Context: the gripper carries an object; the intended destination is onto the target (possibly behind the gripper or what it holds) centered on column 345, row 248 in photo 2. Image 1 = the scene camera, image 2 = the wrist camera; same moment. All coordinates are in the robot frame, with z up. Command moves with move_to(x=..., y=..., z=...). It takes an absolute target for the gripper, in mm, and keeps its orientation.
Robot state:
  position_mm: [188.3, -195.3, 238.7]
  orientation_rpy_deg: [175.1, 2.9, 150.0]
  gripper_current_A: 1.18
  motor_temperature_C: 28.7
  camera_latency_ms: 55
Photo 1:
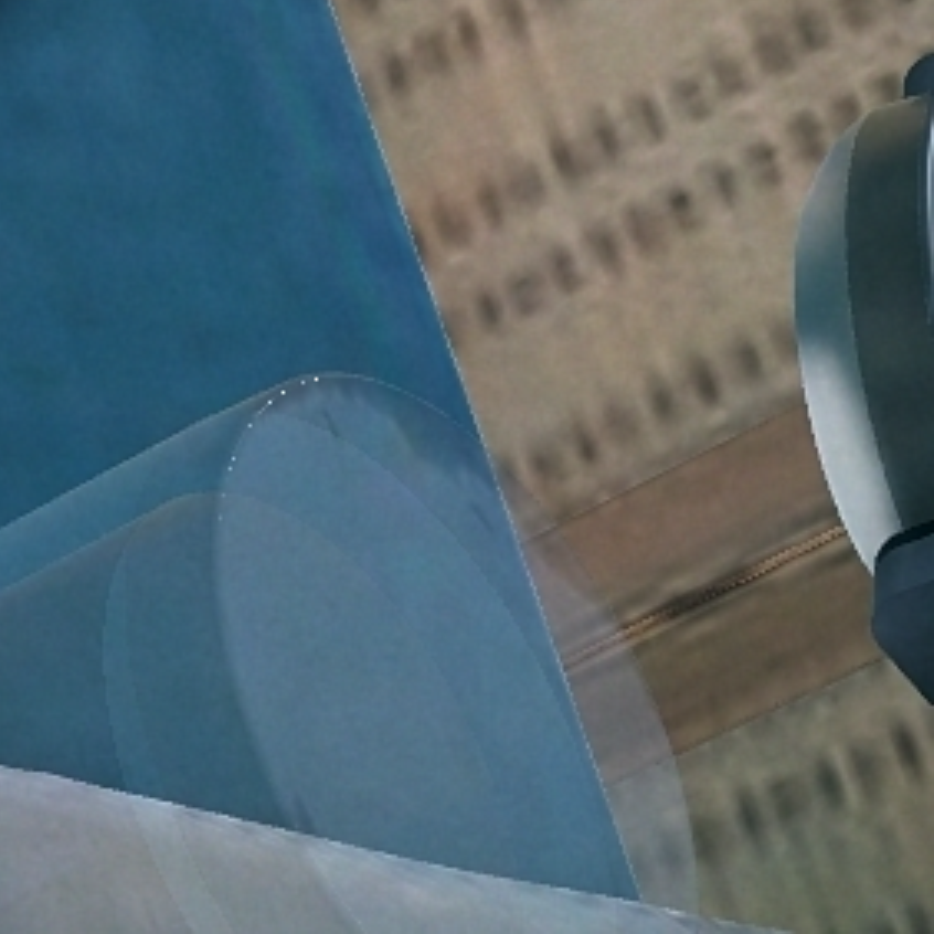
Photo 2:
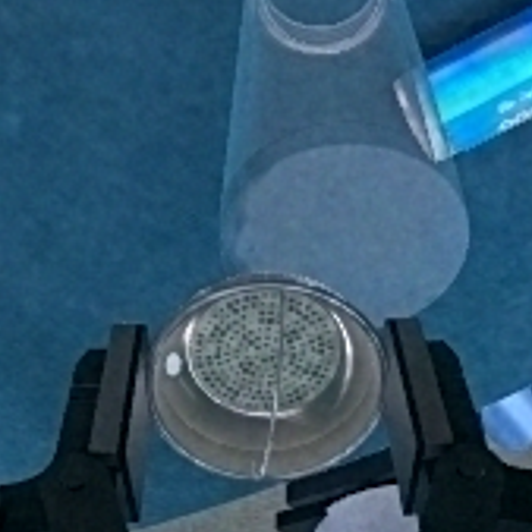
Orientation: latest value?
[175.1, 2.9, 150.0]
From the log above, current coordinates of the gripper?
[188.3, -195.3, 238.7]
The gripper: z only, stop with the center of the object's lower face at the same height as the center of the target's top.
move_to(x=188.3, y=-195.3, z=199.6)
